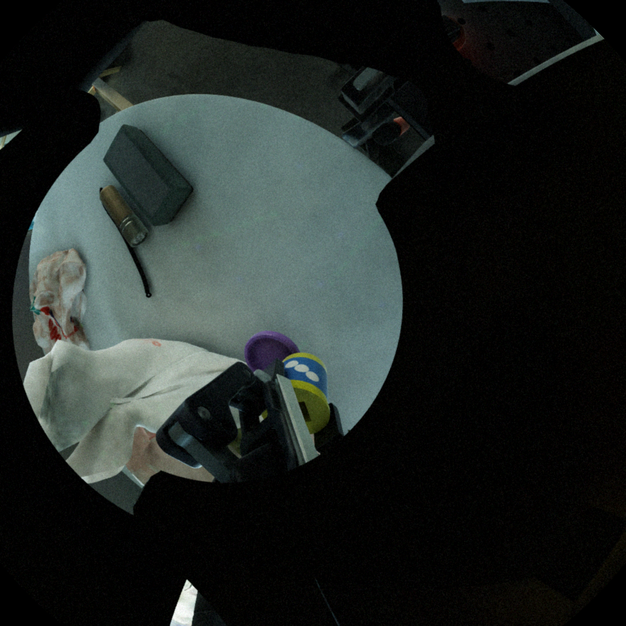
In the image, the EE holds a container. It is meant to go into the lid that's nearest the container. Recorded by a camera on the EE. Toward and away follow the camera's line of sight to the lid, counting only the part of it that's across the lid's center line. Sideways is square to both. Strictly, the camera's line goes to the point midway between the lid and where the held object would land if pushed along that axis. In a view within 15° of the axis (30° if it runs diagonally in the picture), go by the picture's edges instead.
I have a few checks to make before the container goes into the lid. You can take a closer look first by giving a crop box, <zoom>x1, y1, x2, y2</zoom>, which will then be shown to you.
<zoom>190, 270, 410, 490</zoom>
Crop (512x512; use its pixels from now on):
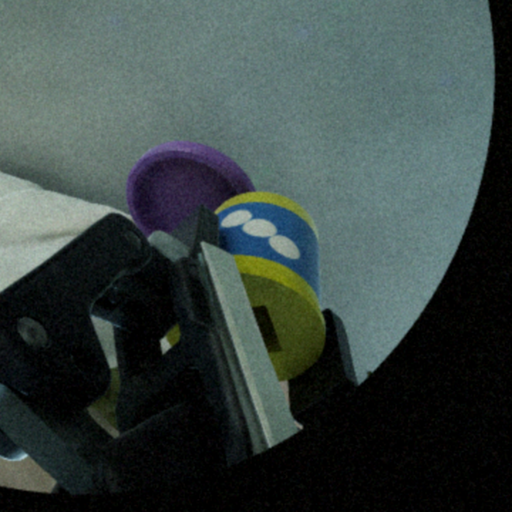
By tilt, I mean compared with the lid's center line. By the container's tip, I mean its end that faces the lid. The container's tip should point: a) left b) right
b
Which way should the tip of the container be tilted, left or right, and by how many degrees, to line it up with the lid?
Right, 8 degrees
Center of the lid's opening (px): (188, 210)
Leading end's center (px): (263, 235)
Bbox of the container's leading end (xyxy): [209, 190, 318, 275]
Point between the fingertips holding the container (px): (252, 278)
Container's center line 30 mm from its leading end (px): (252, 292)
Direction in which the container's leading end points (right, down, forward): [0.09, -0.41, 0.91]
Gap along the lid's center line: 4.9 mm
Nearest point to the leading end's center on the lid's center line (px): (183, 217)
